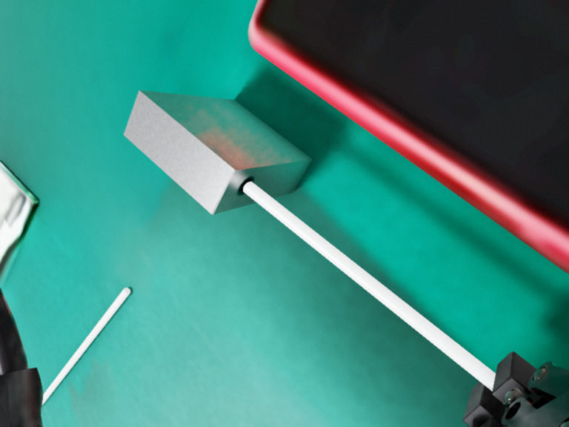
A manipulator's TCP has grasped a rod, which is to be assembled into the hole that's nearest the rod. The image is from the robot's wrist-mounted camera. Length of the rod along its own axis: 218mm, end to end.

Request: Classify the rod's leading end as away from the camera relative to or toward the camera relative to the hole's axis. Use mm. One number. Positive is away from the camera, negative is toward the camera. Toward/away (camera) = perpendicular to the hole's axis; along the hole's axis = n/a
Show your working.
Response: Leading end at (246, 185), hole at (245, 186)
Gap along the axis ≈ 1.3 mm
Pushed straight in, it lands at (243, 183)
Its miss has a component of 2.9 px toward the camera
Scale that way ≈ 1.16 px/mm
Offset = 2.9 / 1.16 = 2.5 mm
Answer: -2.5
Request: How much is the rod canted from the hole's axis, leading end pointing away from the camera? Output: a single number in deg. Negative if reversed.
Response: -1
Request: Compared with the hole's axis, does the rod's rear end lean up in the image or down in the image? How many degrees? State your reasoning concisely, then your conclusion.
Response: Leading end at (246, 185)
50 mm back along its center line: (359, 275)
If it were straight, that would be at (356, 278)
The difference has a component of 3.9 px up in the image
At about 3.13 px/mm, that's 3.9 / 3.13 = 1.2 mm
Its rear end leans asin(1.2 / 50) = 1° that way, so its leading end points down in the image
Answer: Up, 1 degree
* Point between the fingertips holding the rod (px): (521, 391)
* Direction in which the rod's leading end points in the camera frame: [-0.75, -0.59, 0.29]
